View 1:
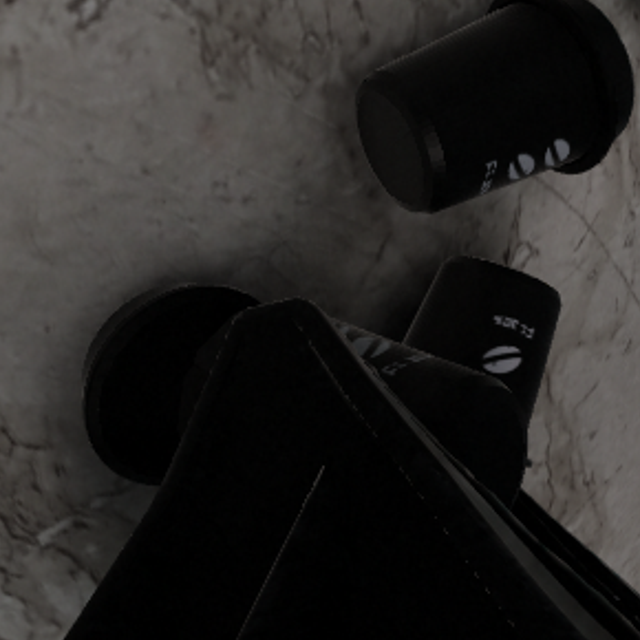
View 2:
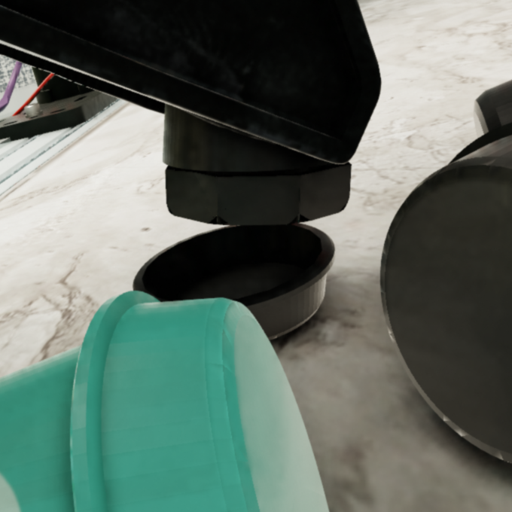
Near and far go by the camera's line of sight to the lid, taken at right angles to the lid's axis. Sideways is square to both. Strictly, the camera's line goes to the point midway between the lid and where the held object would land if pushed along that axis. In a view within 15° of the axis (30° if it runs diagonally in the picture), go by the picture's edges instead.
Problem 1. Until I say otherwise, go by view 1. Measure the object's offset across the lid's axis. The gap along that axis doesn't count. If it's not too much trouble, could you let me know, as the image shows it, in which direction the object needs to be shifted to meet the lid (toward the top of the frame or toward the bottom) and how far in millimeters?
Toward the bottom of the frame, 6.0 mm
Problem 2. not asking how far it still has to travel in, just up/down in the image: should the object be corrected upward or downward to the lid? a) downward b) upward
a
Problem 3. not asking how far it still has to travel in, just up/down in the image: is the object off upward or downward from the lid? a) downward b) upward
b
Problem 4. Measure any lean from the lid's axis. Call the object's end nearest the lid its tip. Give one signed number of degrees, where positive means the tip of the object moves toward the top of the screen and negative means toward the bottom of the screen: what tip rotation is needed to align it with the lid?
12
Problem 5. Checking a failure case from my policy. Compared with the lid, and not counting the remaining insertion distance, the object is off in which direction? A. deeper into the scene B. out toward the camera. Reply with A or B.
A
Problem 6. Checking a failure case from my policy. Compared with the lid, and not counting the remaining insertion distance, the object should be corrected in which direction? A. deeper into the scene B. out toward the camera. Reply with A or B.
B
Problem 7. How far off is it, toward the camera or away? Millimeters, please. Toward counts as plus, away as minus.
-2.1 mm
